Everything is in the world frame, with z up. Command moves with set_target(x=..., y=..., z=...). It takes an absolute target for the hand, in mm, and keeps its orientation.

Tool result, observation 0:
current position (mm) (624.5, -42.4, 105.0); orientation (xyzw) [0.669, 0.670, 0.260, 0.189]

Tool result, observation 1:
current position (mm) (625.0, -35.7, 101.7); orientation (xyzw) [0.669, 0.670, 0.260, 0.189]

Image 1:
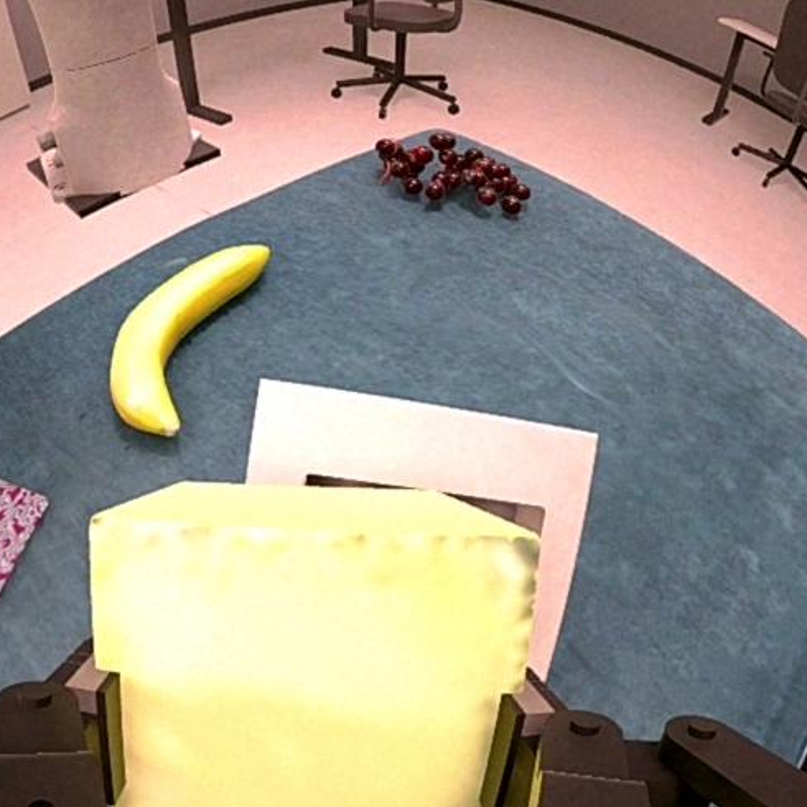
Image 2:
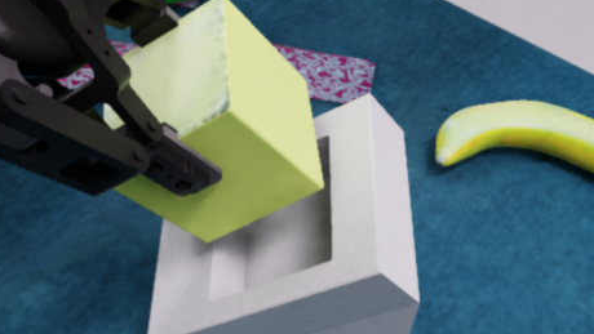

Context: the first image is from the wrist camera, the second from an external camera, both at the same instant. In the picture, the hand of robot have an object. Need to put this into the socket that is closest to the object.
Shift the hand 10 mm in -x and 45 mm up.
set_target(x=615.0, y=-35.7, z=146.7)
